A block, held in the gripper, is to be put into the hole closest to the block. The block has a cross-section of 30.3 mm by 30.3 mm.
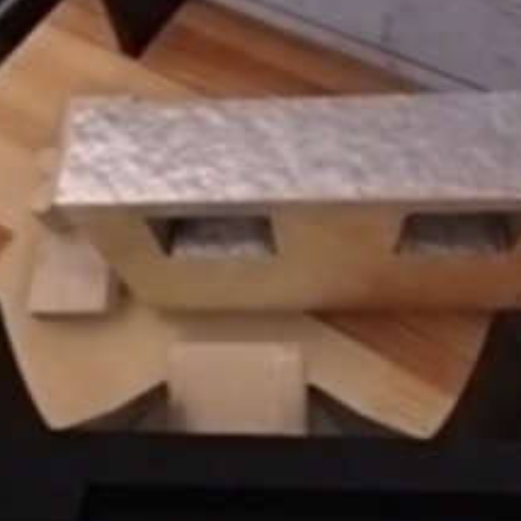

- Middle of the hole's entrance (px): (214, 237)
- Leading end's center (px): (242, 353)
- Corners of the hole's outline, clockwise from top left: (142, 217), (270, 215), (276, 255), (166, 257)
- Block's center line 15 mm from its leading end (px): (241, 426)
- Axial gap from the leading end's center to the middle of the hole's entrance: 28 mm
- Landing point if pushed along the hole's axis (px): (244, 238)
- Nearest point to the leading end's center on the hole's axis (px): (209, 353)
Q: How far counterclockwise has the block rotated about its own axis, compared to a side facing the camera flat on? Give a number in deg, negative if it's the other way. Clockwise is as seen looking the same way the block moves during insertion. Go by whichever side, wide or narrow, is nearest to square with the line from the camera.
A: 5
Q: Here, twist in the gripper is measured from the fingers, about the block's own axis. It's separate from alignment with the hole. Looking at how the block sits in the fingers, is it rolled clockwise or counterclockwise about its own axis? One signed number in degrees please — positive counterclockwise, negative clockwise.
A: 5
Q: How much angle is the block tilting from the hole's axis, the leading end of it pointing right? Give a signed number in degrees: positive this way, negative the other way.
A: 0
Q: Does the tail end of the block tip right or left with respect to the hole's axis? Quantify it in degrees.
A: 0 deg
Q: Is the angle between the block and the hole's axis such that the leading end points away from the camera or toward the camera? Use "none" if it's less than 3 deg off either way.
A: none
